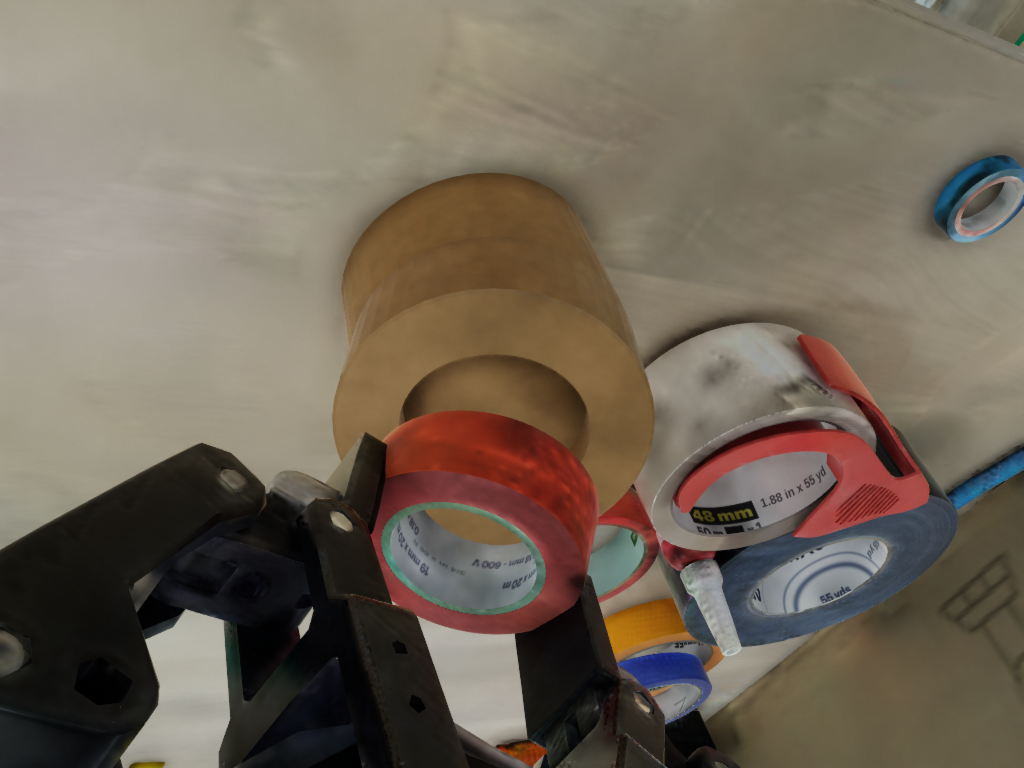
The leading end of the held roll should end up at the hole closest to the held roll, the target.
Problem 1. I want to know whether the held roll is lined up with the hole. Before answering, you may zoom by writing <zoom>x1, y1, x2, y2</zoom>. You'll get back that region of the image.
<zoom>210, 220, 660, 670</zoom>
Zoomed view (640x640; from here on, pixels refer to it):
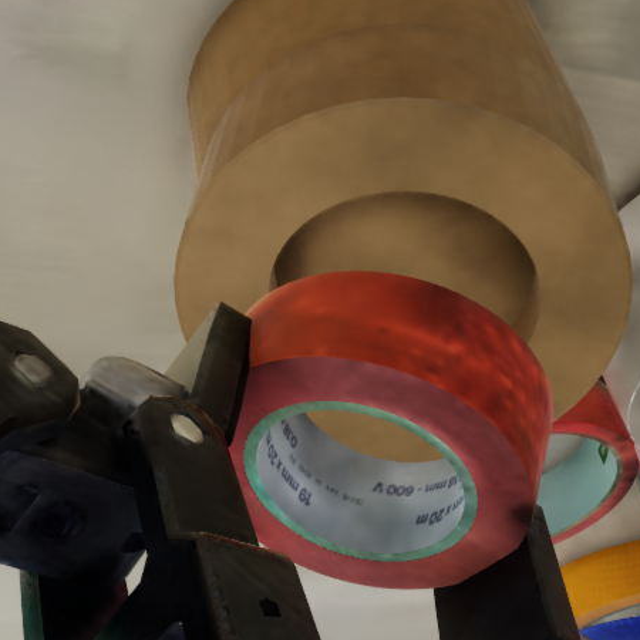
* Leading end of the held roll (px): (389, 393)
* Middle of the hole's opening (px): (404, 305)
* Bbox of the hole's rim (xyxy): [268, 191, 540, 406]
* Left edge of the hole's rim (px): (267, 304)
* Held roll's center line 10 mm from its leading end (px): (375, 439)
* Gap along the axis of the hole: 40 mm
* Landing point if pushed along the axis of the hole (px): (391, 253)
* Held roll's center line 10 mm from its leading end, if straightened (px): (388, 436)
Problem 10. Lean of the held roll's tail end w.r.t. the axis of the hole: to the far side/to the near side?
Far side
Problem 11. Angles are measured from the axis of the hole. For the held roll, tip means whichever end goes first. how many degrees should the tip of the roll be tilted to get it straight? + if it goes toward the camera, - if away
-5°
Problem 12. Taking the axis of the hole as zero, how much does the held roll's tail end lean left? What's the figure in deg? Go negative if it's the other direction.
12
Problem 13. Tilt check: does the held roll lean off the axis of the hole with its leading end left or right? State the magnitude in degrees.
12 degrees right
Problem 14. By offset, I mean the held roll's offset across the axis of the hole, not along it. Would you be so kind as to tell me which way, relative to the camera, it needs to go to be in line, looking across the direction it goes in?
Away from the camera
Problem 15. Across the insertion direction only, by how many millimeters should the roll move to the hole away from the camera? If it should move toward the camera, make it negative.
+12 mm
